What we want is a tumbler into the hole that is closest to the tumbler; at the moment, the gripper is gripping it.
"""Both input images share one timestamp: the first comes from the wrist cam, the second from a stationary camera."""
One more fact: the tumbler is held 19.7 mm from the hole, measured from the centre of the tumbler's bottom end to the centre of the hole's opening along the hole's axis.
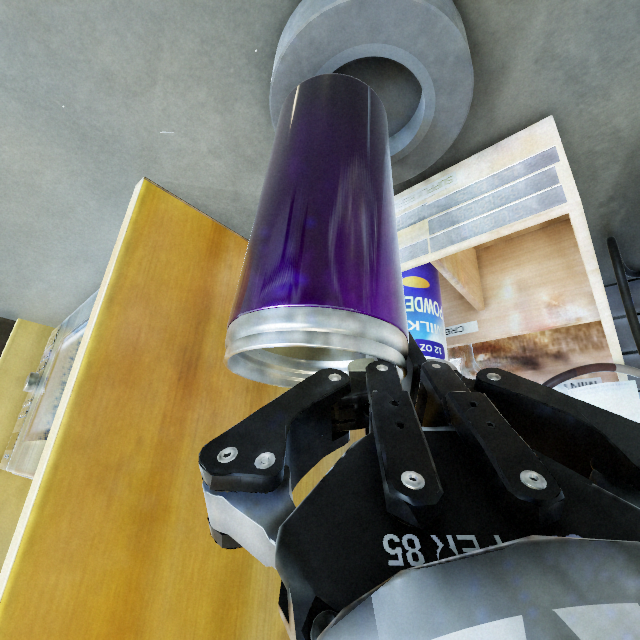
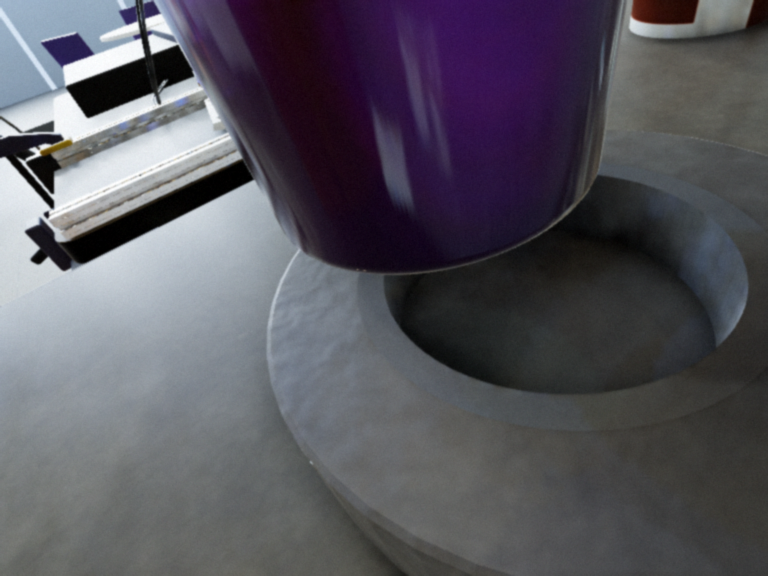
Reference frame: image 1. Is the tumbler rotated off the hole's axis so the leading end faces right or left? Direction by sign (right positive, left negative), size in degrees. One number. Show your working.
Leading end at [332, 126]
50 mm back along its center line: [328, 187]
If it were straight, that would be at [330, 186]
The difference has a component of 1.7 px left
At about 1.73 px/mm, that's 1.7 / 1.73 = 1.0 mm
Its rear end leans asin(1.0 / 50) = 1° that way, so its leading end points right
Answer: 1
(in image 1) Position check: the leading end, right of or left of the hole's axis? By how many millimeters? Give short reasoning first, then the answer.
Leading end at [332, 126], hole at [367, 117]
Gap along the axis ≈ 19.7 mm
Pushed straight in, it lands at [333, 106]
Its miss has a component of 33.7 px left
Scale that way ≈ 1.51 px/mm
Offset = 33.7 / 1.51 = 22.3 mm
Answer: left, 22.3 mm
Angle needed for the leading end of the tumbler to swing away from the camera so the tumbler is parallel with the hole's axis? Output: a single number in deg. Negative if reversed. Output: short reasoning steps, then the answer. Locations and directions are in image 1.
If it were straight, the tumbler would be seen about 37° from end-on
It's seen about 38° from end-on
Its rear end leans 38 - 37 = 1° farther from the camera, so its leading end points closer to the camera
Answer: 1
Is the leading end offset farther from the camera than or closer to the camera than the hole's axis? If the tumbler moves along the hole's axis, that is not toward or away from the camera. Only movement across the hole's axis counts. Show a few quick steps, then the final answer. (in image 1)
Image 1: leading end at [332, 126], hole at [367, 117]
Image 2: leading end at [429, 178], hole at [541, 254]
Let g be the gap along the axis, d the offset away from image 1's camera, and s the offset to the right in image 1
s ≈ -22.4 mm
In image 1 it looks 3.2 mm out along the axis: 0.58 g + 0.81 d + 0.06 s = 3.2
In image 2 it looks 16.9 mm out along the axis: 0.78 g - 0.61 d + 0.16 s = 16.9
Solving: g = 19.6 mm, d = -8.5 mm
Answer: closer
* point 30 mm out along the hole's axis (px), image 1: [367, 149]
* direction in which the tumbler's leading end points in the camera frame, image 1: [0.07, -0.92, 0.38]
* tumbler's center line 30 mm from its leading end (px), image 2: [400, 27]
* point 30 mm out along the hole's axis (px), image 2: [544, 126]
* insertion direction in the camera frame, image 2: [0.22, 0.73, 0.65]
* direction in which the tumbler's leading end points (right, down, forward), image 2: [0.24, 0.71, 0.66]
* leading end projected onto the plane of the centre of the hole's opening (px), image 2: [440, 248]
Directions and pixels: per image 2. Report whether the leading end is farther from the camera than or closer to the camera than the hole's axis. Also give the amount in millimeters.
farther, 5.9 mm
